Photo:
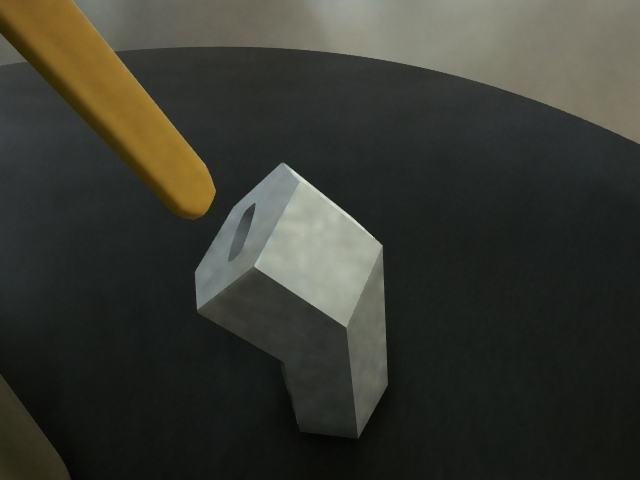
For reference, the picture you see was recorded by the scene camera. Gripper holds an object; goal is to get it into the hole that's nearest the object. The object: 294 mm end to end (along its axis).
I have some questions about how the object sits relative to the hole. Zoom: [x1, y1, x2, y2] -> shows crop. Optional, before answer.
[0, 0, 340, 340]
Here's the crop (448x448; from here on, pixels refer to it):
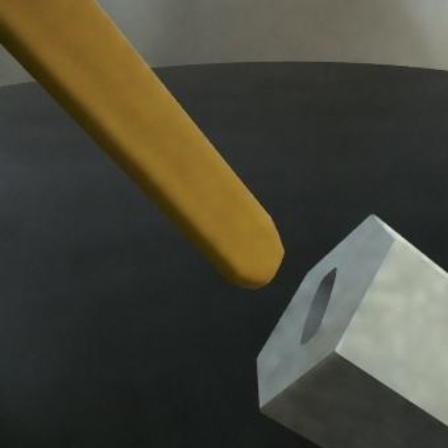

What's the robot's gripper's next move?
Tilt the object's rear end 12° down in the image and 10° away from the camera, pivoting on its leading end. Then push it straight in.

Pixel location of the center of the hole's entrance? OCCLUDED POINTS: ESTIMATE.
(318, 305)

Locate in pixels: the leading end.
(269, 269)

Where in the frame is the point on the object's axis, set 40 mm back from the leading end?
(115, 100)

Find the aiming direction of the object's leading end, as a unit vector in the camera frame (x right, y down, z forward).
[0.51, 0.66, 0.54]

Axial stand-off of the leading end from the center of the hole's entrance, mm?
12.7 mm

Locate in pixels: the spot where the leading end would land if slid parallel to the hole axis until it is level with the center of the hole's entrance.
(319, 303)

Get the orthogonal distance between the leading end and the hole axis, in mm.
0.3 mm
